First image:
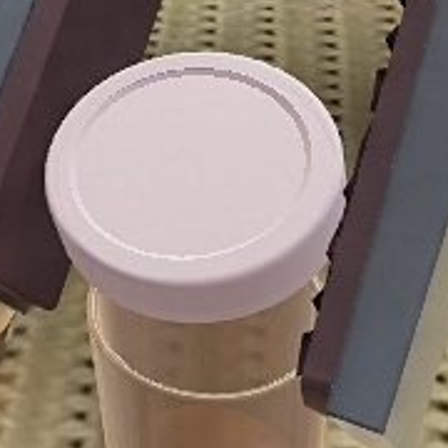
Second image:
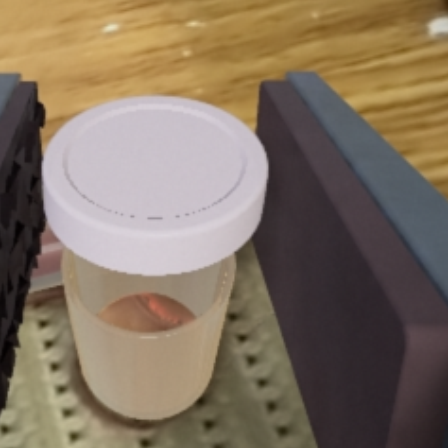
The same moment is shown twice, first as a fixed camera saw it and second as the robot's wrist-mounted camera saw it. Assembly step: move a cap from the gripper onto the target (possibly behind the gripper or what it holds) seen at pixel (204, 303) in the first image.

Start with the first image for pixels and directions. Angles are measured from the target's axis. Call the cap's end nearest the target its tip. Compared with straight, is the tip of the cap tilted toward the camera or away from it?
The tip is tilted 13° away from the camera.

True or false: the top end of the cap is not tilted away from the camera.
True

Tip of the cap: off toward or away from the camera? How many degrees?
Away, 13°

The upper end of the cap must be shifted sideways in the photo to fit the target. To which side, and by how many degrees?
Right, 6°
